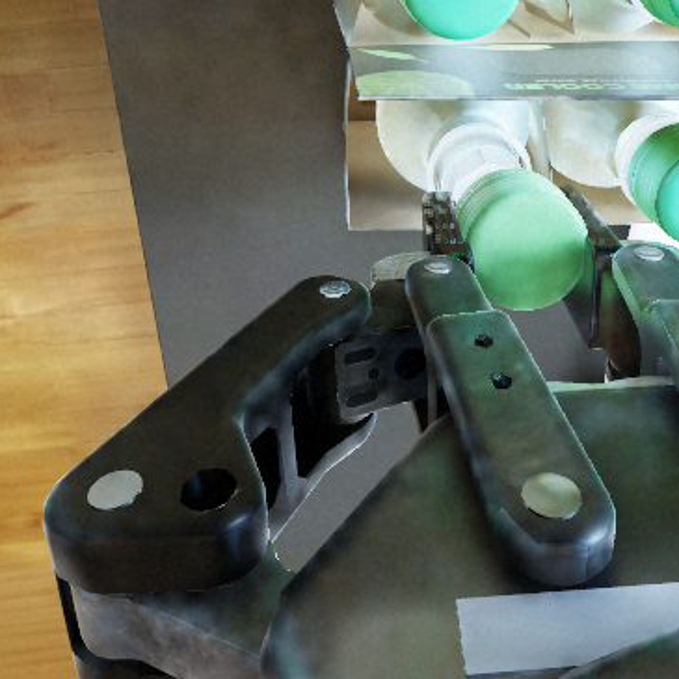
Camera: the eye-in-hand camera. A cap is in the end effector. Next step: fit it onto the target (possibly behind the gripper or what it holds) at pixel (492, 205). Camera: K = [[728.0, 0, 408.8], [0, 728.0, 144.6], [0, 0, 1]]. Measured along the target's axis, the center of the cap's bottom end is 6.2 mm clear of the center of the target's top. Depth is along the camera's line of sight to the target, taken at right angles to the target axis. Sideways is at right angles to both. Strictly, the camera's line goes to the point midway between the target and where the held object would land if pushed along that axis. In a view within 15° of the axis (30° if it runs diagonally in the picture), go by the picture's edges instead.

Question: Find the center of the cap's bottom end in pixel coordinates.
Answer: [510, 225]
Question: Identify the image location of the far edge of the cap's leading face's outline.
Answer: [534, 275]
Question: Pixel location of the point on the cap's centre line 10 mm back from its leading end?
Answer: [519, 240]
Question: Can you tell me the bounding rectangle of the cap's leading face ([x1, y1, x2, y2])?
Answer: [451, 167, 568, 281]
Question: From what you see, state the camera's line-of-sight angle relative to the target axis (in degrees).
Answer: 25°
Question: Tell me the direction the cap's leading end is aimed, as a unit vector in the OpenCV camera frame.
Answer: [-0.06, -0.19, 0.98]
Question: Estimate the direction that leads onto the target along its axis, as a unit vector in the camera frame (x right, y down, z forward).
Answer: [-0.07, -0.31, 0.95]
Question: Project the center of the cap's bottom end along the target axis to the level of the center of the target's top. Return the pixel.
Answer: [504, 214]
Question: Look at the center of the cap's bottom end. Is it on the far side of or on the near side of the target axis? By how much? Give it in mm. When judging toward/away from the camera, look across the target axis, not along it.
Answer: far side, 3 mm
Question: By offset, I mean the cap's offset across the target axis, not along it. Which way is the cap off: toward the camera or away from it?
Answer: Away from the camera, 3 mm.
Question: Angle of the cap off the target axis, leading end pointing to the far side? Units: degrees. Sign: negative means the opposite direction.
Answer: 7
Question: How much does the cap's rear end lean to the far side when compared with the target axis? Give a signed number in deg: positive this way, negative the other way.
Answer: -7
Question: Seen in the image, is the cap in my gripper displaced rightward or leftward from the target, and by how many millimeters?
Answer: Rightward, 2 mm
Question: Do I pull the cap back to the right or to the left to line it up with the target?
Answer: left
